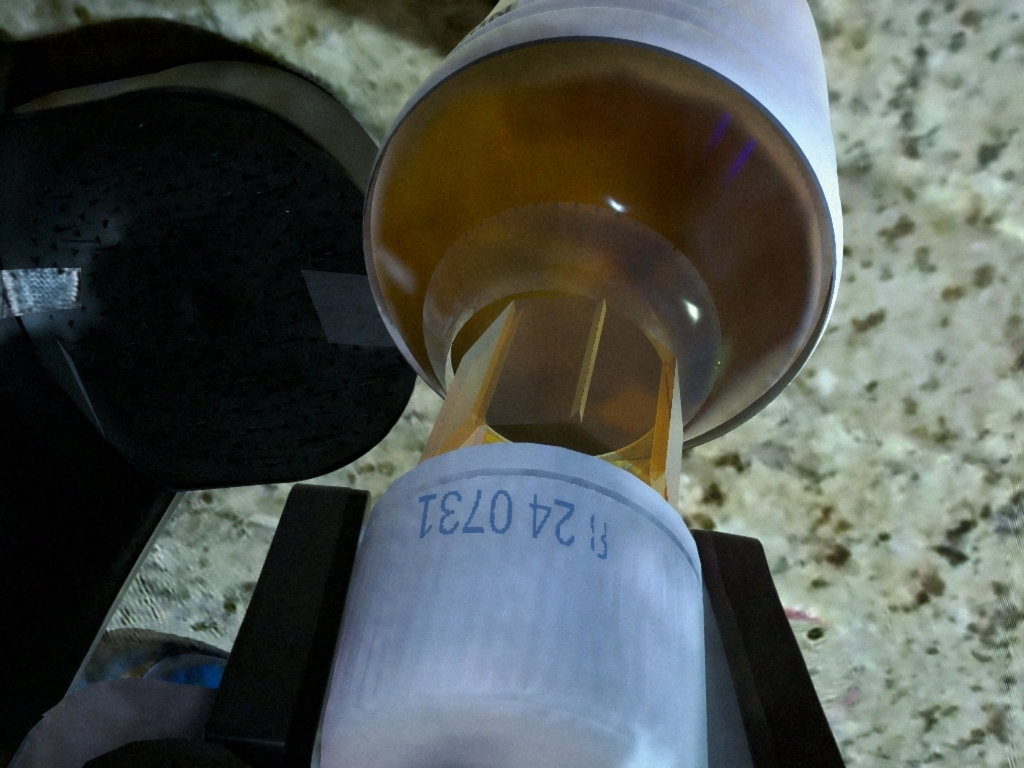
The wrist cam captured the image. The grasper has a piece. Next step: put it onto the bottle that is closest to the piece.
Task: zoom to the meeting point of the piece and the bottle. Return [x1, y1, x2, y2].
[220, 228, 760, 768]
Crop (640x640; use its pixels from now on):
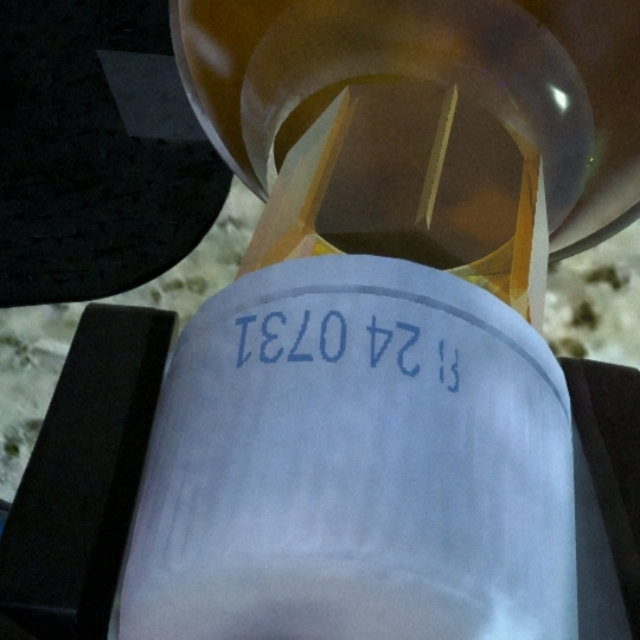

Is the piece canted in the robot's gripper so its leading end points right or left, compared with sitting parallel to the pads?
Right

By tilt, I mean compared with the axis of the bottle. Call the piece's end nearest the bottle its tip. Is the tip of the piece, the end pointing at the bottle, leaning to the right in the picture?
No

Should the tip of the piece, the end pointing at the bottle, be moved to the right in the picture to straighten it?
Yes

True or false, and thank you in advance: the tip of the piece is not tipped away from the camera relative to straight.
True
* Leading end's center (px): (367, 405)
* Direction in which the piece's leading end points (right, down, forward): [0.11, -0.62, 0.78]
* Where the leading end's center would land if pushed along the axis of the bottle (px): (382, 344)
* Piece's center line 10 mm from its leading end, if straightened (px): (343, 499)
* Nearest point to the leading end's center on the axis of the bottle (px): (366, 403)
